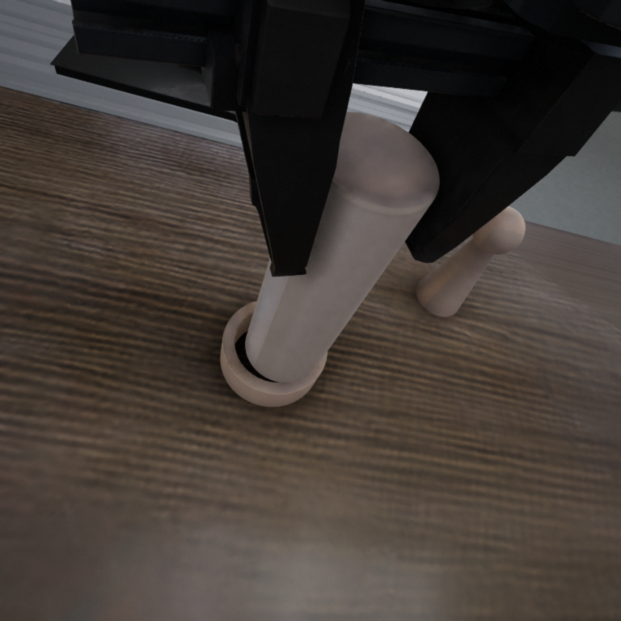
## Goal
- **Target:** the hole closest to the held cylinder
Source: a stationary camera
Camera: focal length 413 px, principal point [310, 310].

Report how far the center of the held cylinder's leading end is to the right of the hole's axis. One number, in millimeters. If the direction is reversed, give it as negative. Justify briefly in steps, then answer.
Bottom at [283, 347], hole at [276, 342]
Gap along the axis ≈ 0.5 mm
Pushed straight in, it lands at [283, 347]
Its miss has a component of 7.7 px to the right
Scale that way ≈ 2.62 px/mm
Offset = 7.7 / 2.62 = 2.9 mm
Final answer: 2.9

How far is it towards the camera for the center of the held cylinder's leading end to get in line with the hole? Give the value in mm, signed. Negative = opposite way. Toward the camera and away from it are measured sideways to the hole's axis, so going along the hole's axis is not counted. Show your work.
Bottom at [283, 347], hole at [276, 342]
Gap along the axis ≈ 0.5 mm
Pushed straight in, it lands at [283, 347]
Its miss has a component of 1.9 px nearer to the camera
Scale that way ≈ 2.31 px/mm
Offset = 1.9 / 2.31 = 0.8 mm
Final answer: -0.8

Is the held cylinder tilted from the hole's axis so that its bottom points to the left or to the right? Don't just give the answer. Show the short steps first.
Bottom at [283, 347]
50 mm back along its center line: [320, 269]
If it were straight, that would be at [316, 268]
The difference has a component of 4.7 px to the right
At about 3.55 px/mm, that's 4.7 / 3.55 = 1.3 mm
Its top leans asin(1.3 / 50) = 1° that way, so its bottom points to the left
Final answer: Left
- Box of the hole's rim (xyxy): [234, 307, 317, 382]
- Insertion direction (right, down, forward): [-0.24, 0.52, 0.82]
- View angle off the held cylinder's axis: 29 degrees
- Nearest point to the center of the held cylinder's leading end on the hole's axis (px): [276, 342]
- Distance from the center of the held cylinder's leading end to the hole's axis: 3.0 mm
